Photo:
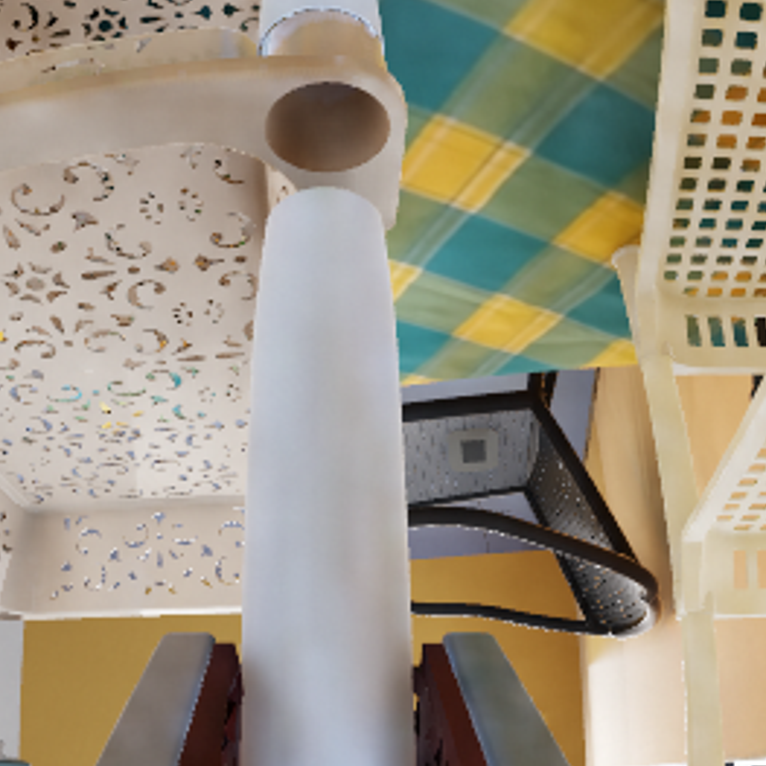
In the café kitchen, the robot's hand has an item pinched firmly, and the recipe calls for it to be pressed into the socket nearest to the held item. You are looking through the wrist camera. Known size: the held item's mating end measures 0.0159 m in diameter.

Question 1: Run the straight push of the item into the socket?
Not yet. Shift the item 0.9 cm towards the camera. Then guide it straight in.
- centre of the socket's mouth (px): x=327, y=129
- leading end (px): x=324, y=225
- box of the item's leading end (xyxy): [266, 185, 382, 261]
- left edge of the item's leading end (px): x=266, y=226
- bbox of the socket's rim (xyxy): [263, 82, 390, 172]
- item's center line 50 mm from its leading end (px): x=326, y=586
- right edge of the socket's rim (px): x=391, y=129
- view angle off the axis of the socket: 39°
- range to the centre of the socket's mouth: 10.4 cm
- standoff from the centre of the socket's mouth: 1.0 cm
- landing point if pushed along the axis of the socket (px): x=324, y=175
